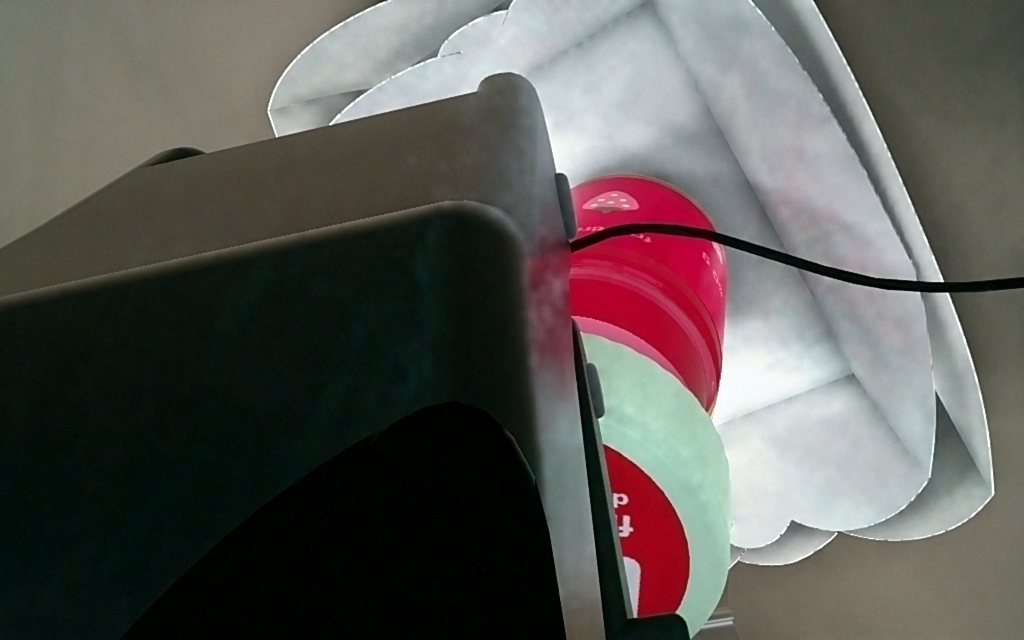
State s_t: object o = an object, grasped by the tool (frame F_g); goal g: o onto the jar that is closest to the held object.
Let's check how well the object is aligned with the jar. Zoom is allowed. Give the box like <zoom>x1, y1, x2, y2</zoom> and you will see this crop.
<zoom>190, 40, 790, 640</zoom>
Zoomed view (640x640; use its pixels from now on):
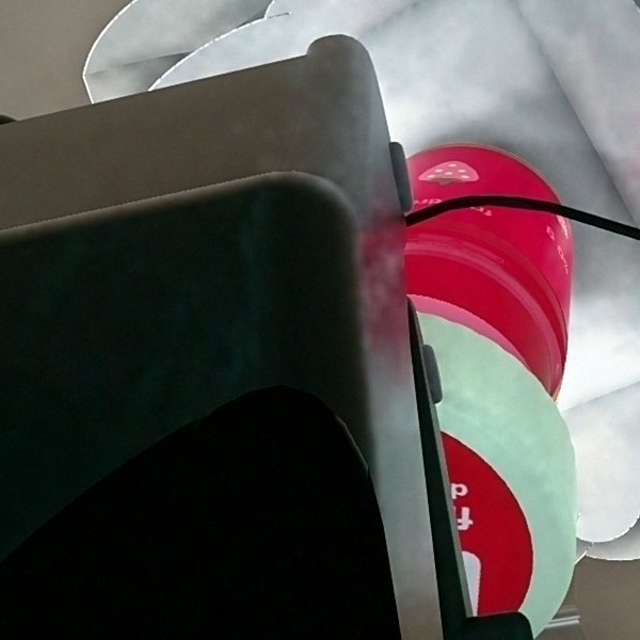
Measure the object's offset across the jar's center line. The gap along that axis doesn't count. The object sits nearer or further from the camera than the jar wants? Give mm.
Nearer, 2.6 mm.
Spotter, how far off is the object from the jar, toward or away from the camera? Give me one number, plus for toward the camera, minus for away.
+2.6 mm
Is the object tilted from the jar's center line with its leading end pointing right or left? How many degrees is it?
2 deg left
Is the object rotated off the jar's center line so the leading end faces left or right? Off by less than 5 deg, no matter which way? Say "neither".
neither
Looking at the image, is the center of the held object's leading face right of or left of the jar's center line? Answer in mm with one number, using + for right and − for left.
0.4
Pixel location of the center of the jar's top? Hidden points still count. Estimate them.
(405, 418)
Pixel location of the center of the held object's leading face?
(391, 466)
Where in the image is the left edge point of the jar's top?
(275, 371)
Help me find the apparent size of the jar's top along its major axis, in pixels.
279
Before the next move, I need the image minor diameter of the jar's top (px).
230
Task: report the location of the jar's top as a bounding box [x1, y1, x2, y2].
[274, 293, 545, 529]
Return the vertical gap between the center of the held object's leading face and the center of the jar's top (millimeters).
17.4
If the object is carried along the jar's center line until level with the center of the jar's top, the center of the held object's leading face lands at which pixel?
(411, 406)
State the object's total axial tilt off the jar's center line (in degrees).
2
